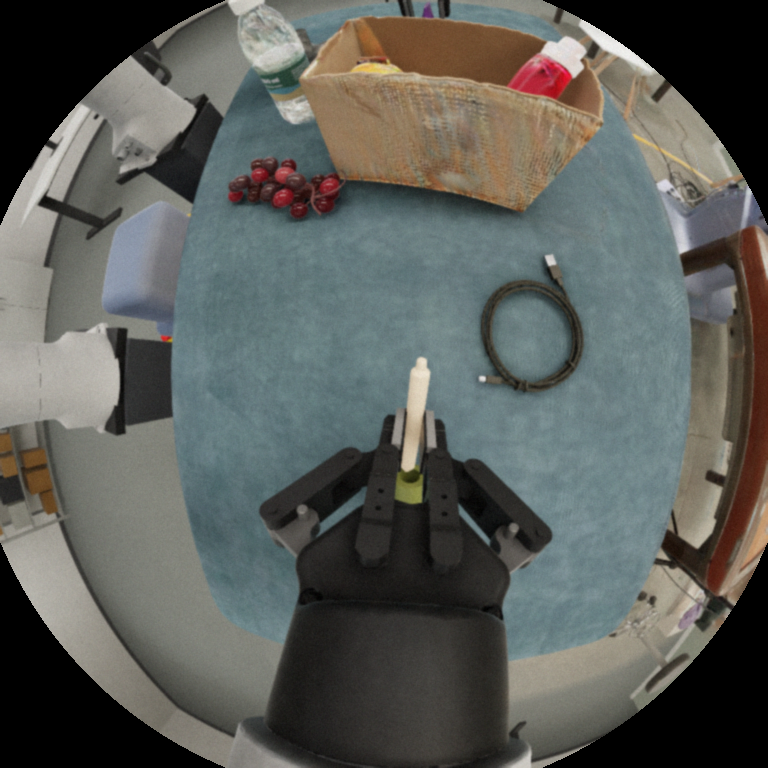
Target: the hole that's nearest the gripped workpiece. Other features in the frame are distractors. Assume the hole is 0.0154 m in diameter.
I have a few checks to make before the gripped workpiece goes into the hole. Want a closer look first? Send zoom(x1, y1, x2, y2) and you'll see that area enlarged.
zoom(360, 410, 460, 510)
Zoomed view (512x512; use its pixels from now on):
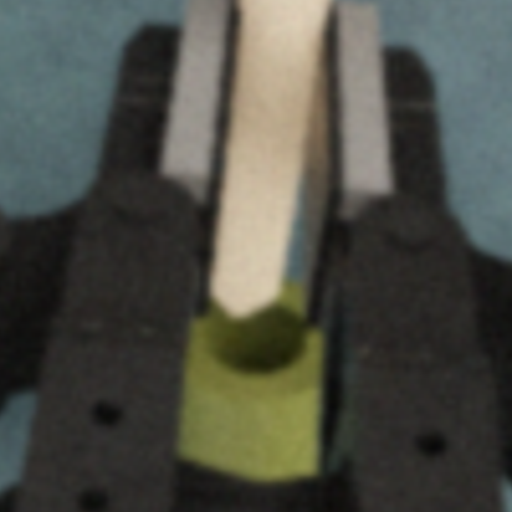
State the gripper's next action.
Tilt the gripped workpiece's back end 4° to the left and 7° away from the viewer, pivoting on its leading end. Shift the gripped workpiece 2.8 mm to the right and 3.7 mm toward the viewer. Then guide it straight in.
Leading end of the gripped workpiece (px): (238, 308)
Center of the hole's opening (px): (256, 336)
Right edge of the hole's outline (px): (308, 337)
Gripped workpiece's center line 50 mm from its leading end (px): (274, 74)
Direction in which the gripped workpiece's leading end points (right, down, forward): [-0.03, 0.80, 0.60]
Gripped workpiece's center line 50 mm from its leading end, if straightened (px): (245, 42)
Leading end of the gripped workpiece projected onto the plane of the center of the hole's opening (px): (238, 317)
